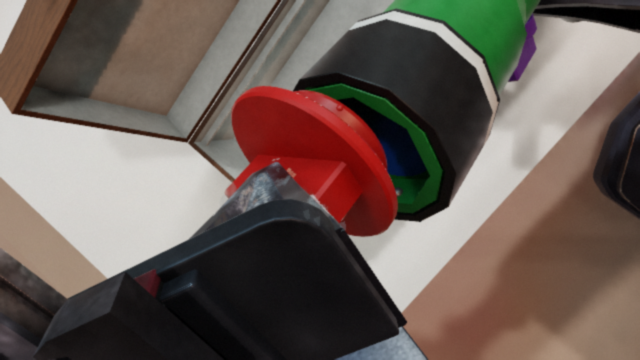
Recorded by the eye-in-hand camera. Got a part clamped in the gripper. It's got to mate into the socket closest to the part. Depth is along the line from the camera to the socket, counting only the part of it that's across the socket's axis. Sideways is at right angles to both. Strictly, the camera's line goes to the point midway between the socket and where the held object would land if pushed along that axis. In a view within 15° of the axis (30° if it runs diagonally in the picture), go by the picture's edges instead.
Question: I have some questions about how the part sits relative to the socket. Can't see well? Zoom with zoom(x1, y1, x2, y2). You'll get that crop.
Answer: zoom(220, 0, 540, 320)
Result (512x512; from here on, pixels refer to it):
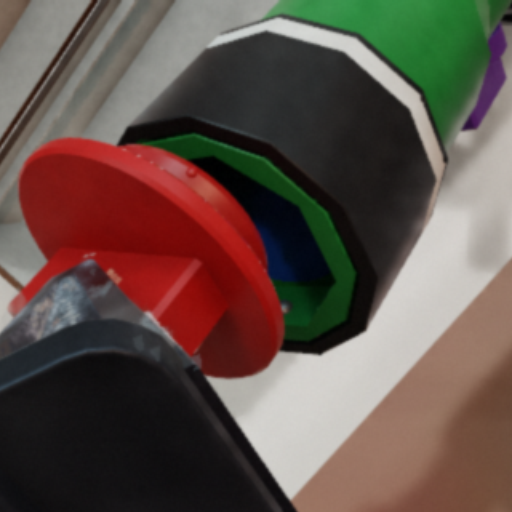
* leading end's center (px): (179, 226)
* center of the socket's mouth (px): (227, 247)
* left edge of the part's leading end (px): (96, 158)
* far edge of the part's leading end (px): (151, 266)
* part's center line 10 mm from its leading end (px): (149, 261)
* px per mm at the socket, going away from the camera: 2.9
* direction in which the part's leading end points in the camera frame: [0.57, -0.70, 0.44]
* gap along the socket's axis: 5.0 mm
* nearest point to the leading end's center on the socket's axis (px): (215, 264)
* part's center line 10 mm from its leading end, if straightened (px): (151, 260)
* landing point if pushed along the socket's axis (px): (193, 210)
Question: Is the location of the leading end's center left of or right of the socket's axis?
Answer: left
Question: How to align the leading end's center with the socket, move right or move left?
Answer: right
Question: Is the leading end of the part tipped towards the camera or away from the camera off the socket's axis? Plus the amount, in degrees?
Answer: 4 degrees towards
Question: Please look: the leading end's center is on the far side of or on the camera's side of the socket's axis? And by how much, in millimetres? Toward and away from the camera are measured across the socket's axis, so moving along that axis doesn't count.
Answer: 2.5 mm to the camera's side
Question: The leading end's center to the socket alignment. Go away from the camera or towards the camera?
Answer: away
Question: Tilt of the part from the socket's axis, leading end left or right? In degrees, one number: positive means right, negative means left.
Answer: 0
